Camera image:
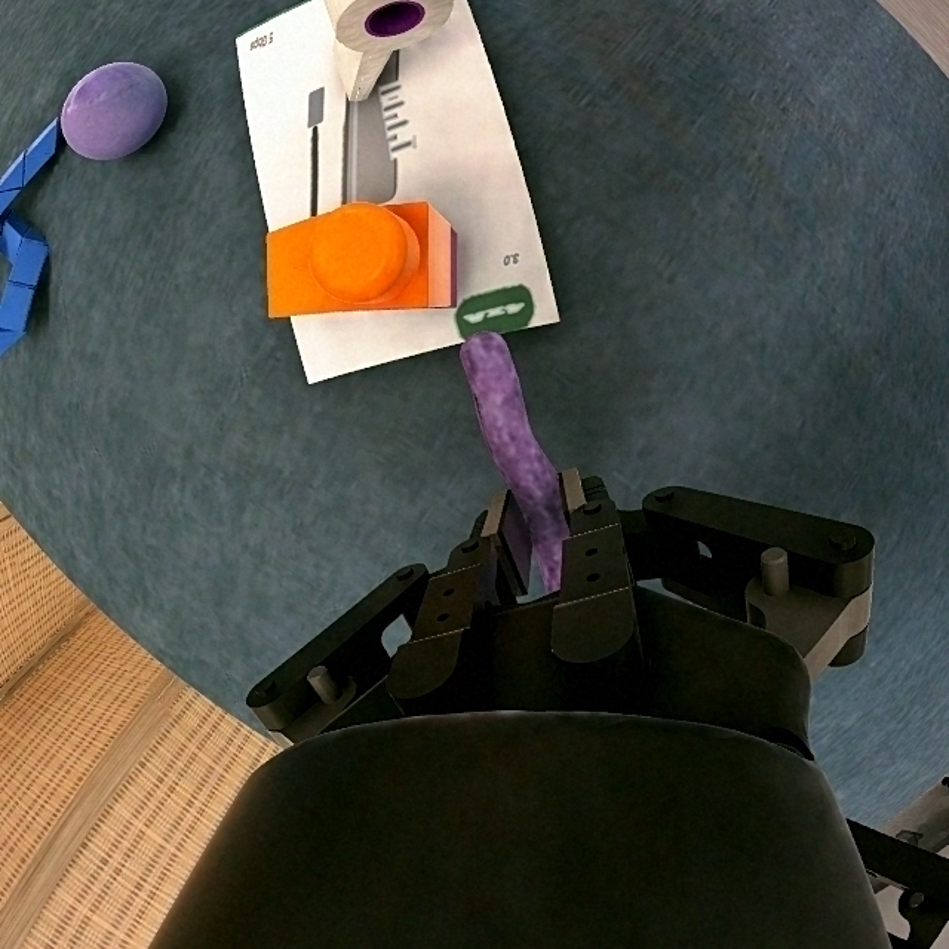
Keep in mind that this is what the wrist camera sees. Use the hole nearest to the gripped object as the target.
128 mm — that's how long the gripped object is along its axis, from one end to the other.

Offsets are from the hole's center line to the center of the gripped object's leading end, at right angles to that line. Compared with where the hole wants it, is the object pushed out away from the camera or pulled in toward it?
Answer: Pushed out
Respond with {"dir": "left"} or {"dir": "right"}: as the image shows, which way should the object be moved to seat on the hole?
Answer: {"dir": "right"}
